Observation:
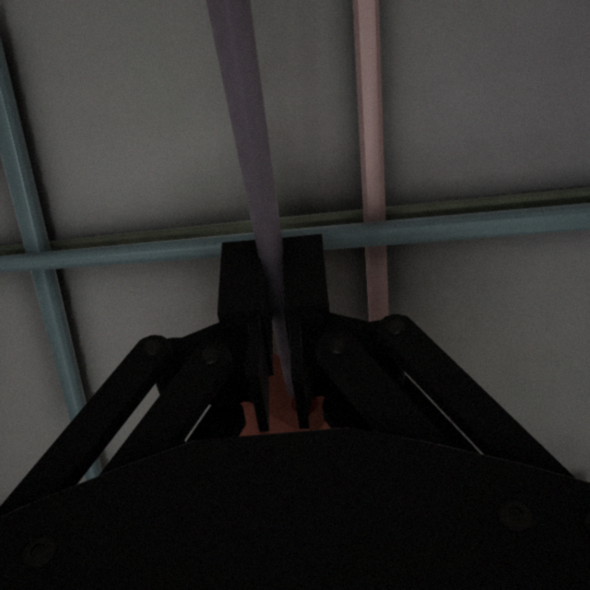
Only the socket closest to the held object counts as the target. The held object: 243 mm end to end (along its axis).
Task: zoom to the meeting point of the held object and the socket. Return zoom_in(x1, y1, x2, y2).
zoom_in(220, 330, 330, 440)
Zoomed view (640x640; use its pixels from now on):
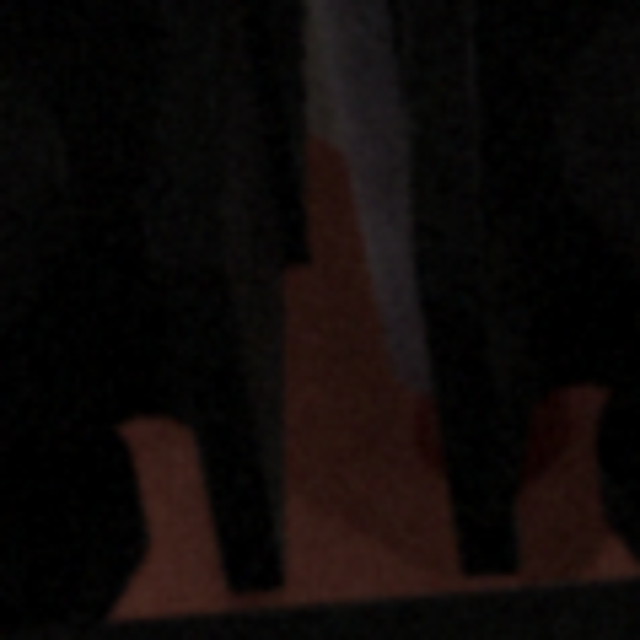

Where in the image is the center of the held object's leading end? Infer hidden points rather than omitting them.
[434, 371]

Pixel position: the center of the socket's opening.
[492, 422]

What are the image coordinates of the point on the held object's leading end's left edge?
[391, 377]

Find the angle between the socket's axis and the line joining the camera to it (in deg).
28 degrees

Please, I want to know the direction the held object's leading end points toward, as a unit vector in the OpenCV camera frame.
[0.09, 0.64, 0.76]

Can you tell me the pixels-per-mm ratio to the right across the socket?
24.1

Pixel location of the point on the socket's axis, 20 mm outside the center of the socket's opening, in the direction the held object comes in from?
[460, 175]

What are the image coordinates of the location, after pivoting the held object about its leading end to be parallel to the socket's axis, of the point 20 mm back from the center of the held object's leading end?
[395, 119]

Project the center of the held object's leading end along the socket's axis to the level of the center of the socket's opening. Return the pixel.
[437, 388]

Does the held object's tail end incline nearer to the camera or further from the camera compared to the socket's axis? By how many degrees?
further, 4 degrees

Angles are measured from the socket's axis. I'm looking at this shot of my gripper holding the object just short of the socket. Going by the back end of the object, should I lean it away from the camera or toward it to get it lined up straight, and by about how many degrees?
Toward the camera, 4°

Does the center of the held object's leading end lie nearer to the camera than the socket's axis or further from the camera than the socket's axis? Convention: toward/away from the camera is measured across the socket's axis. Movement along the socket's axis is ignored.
further

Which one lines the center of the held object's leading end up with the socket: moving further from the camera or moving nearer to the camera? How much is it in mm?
nearer, 1.9 mm
